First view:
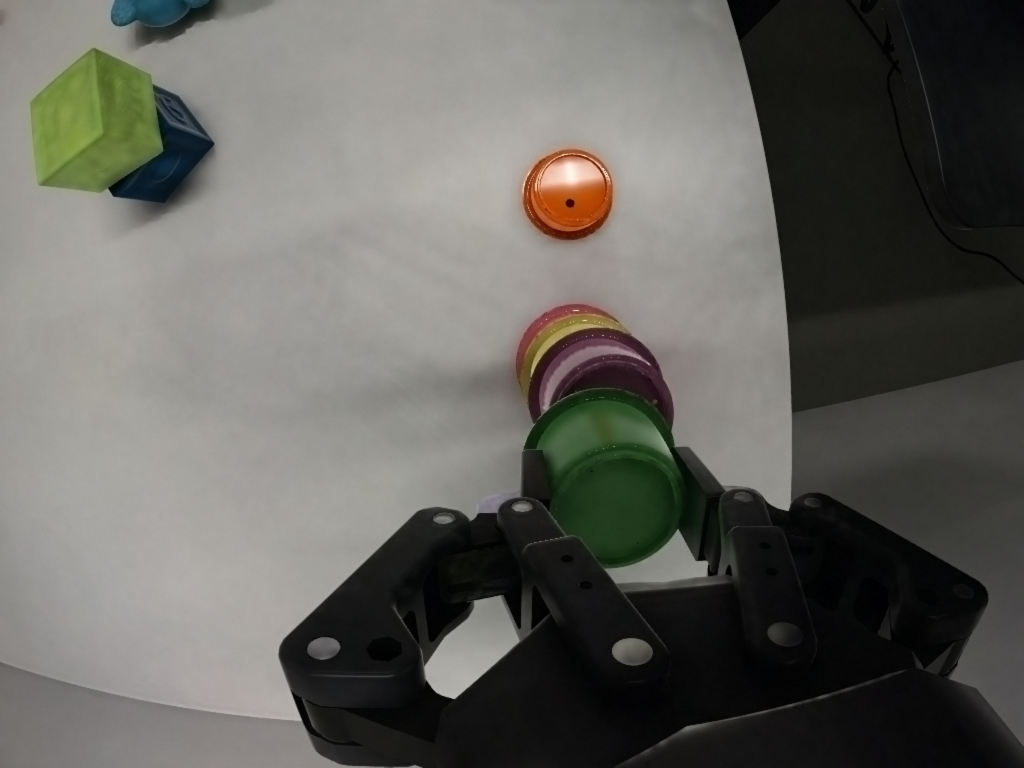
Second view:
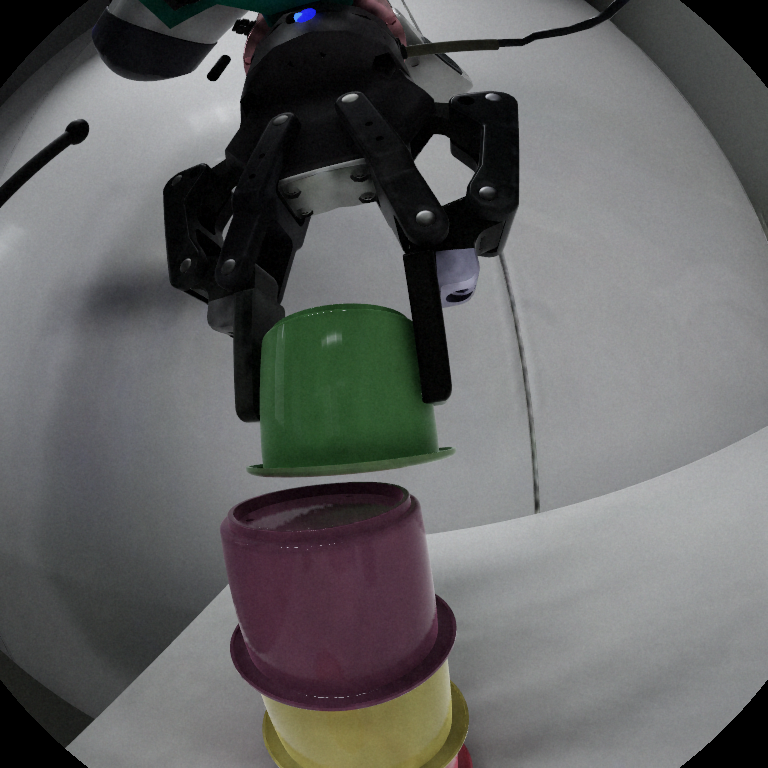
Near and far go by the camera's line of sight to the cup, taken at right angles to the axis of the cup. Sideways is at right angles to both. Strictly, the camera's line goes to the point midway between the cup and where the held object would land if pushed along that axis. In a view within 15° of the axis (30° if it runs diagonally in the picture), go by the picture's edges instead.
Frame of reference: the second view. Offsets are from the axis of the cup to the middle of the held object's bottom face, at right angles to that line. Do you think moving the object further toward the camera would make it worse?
No

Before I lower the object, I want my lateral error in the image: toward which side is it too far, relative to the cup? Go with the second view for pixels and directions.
The right.

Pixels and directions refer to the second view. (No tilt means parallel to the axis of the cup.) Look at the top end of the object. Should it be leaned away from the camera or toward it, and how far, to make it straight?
Toward the camera, 5 degrees

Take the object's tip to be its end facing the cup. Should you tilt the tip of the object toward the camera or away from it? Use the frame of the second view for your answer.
away

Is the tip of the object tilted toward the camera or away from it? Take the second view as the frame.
toward
